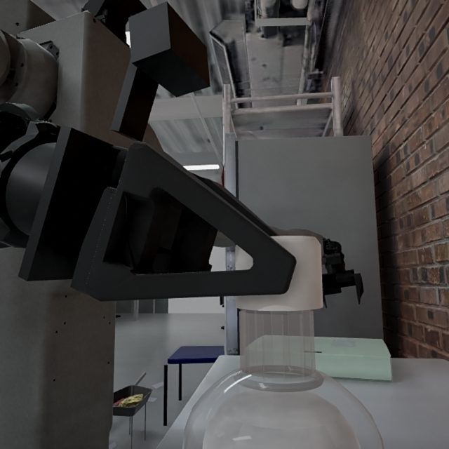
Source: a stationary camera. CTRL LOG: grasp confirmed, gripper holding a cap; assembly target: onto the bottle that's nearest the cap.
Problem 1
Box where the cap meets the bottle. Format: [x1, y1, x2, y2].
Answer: [160, 200, 330, 370]
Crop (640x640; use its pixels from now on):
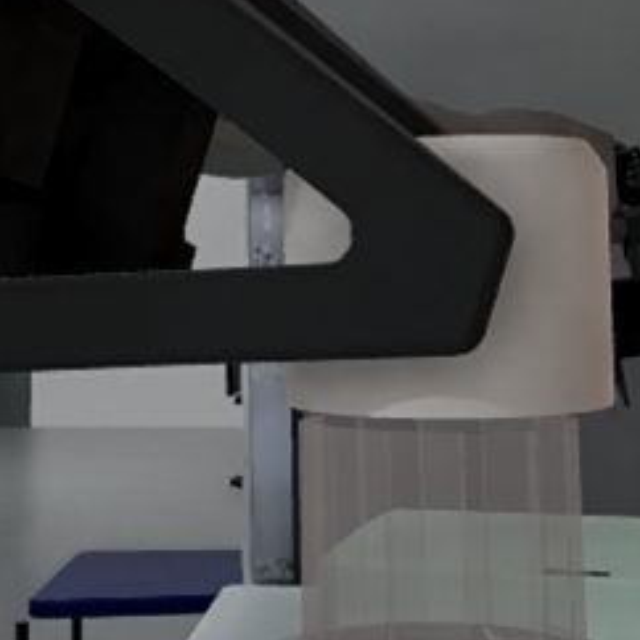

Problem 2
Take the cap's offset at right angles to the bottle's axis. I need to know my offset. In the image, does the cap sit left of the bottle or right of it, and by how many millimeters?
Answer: Right of it, 1 mm

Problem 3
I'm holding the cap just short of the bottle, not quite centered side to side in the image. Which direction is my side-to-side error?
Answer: Rightward.

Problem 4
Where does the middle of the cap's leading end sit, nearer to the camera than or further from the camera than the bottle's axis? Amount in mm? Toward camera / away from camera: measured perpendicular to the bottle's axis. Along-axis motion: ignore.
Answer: Can't tell exactly from this view: probably between 12 mm nearer and 3 mm further. A closer look or another angle would help.

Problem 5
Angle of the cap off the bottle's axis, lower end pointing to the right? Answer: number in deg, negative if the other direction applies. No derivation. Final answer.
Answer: 0

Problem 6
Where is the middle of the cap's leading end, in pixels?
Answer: [446, 401]

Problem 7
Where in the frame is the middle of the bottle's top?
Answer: [438, 419]

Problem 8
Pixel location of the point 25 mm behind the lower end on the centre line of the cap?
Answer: [438, 182]

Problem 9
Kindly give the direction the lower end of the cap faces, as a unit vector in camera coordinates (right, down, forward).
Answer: [0.02, 0.99, -0.12]

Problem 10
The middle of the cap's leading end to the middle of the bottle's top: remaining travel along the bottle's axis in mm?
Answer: 2 mm

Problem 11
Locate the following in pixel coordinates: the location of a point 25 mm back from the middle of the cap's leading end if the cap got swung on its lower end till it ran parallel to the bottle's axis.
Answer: [439, 183]

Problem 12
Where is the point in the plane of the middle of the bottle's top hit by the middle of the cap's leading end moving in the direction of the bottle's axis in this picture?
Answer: [446, 422]
